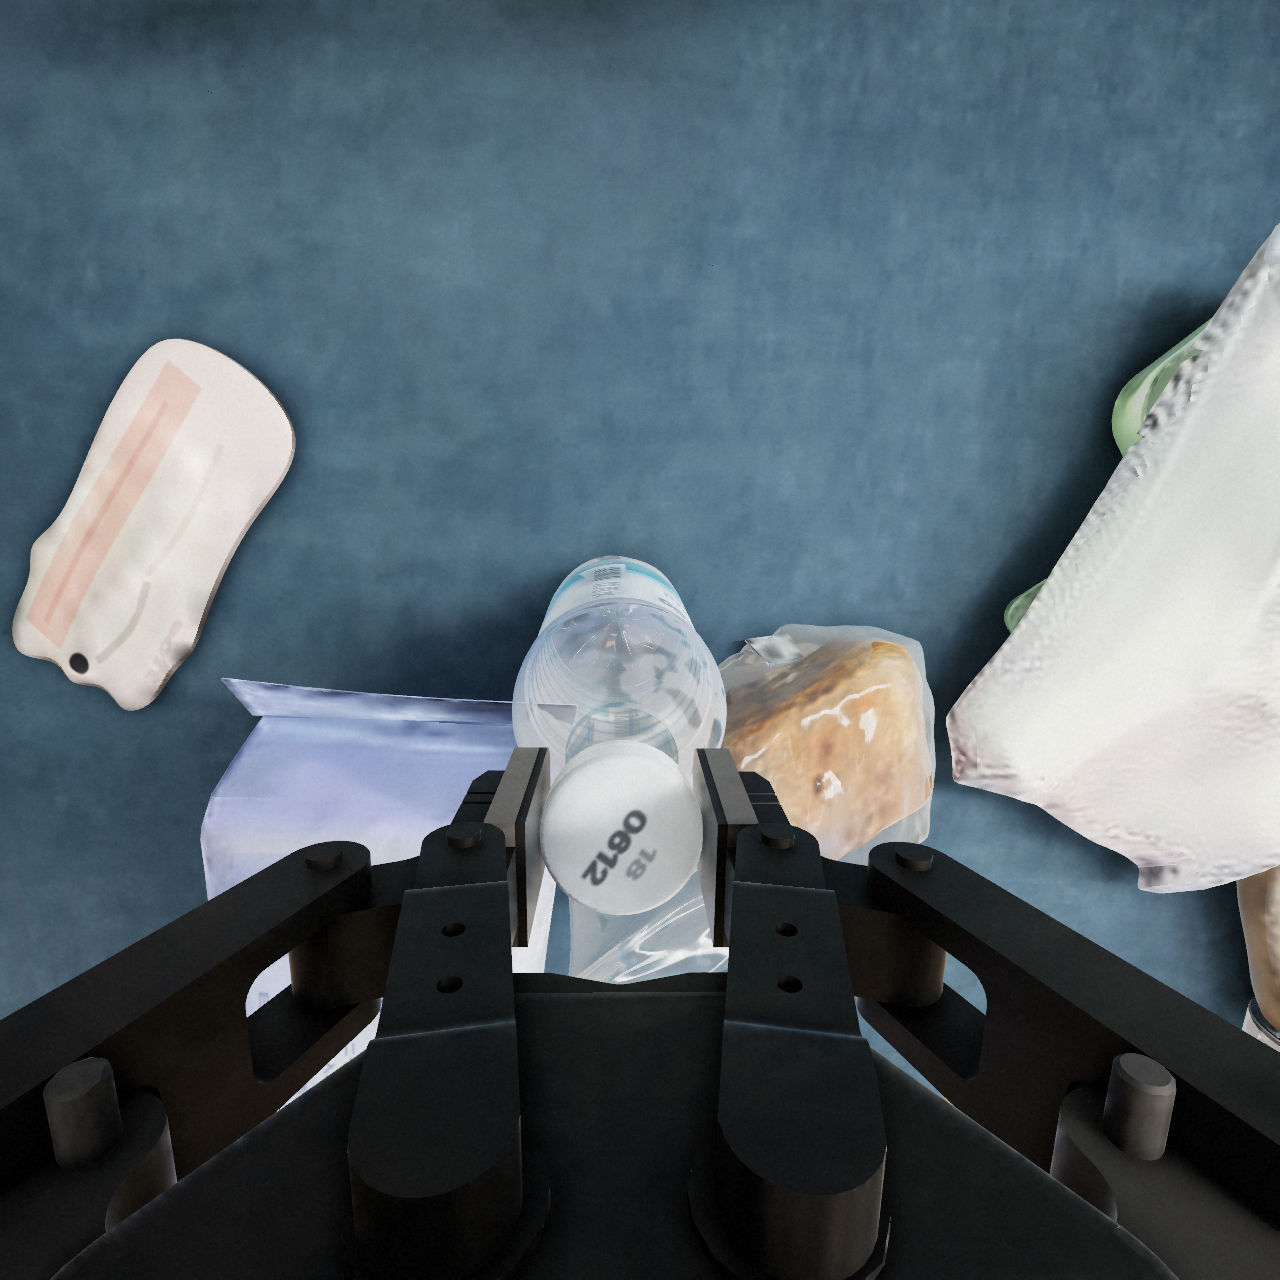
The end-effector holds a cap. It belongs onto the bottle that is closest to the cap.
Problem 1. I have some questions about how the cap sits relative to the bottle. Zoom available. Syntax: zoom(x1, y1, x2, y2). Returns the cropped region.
zoom(500, 640, 780, 920)
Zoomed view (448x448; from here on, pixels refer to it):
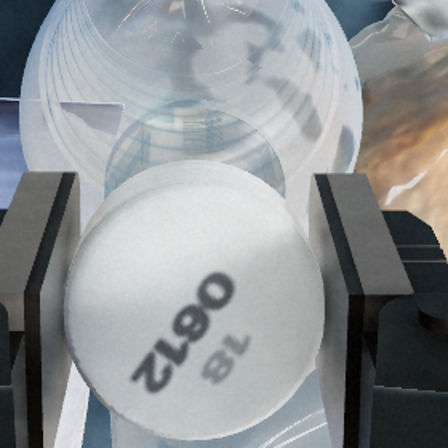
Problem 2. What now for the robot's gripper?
Tilt the cap's rear end 11.6° away from the camera, pivoting on its leading end. Shift the cap 3.4 mm towards the camera. Then guide it straight on.
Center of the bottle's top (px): [196, 232]
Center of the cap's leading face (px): [194, 276]
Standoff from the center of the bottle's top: 5.7 mm
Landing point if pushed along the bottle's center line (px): [193, 255]
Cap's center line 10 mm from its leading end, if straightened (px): [195, 315]
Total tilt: 11.6°
